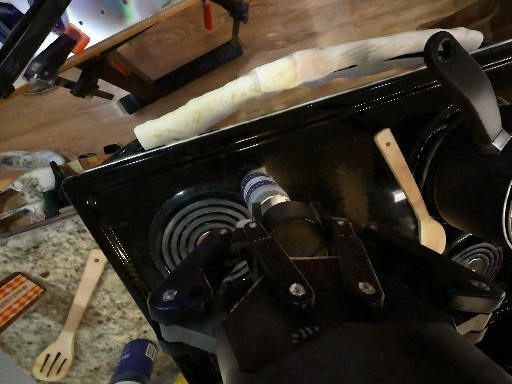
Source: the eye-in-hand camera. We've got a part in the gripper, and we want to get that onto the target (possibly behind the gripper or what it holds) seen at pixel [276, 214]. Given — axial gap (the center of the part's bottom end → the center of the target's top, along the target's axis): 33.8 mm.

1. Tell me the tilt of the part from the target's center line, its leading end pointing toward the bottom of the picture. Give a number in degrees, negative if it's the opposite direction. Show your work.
Leading end at [288, 224]
20 mm back along its center line: [294, 242]
If it were straight, that would be at [298, 237]
The difference has a component of 5.5 px toward the bottom of the picture
At about 1.31 px/mm, that's 5.5 / 1.31 = 4.2 mm
Its tail end leans asin(4.2 / 20) = 12° that way, so its leading end points toward the top of the picture
Final answer: -12
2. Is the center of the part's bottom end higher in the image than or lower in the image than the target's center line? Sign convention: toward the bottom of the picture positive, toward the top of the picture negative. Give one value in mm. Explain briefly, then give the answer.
Leading end at [288, 224], target at [276, 214]
Gap along the axis ≈ 33.8 mm
Pushed straight on, it lands at [276, 209]
Its miss has a component of 5.5 px toward the top of the picture
Scale that way ≈ 0.99 px/mm
Offset = 5.5 / 0.99 = 5.6 mm
Final answer: -5.6
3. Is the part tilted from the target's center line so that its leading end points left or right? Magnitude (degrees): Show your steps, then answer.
Leading end at [288, 224]
20 mm back along its center line: [294, 242]
If it were straight, that would be at [298, 237]
The difference has a component of 3.8 px left
At about 1.39 px/mm, that's 3.8 / 1.39 = 2.7 mm
Its tail end leans asin(2.7 / 20) = 8° that way, so its leading end points right
Final answer: Right, 8°
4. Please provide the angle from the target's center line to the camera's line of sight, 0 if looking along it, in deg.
28°
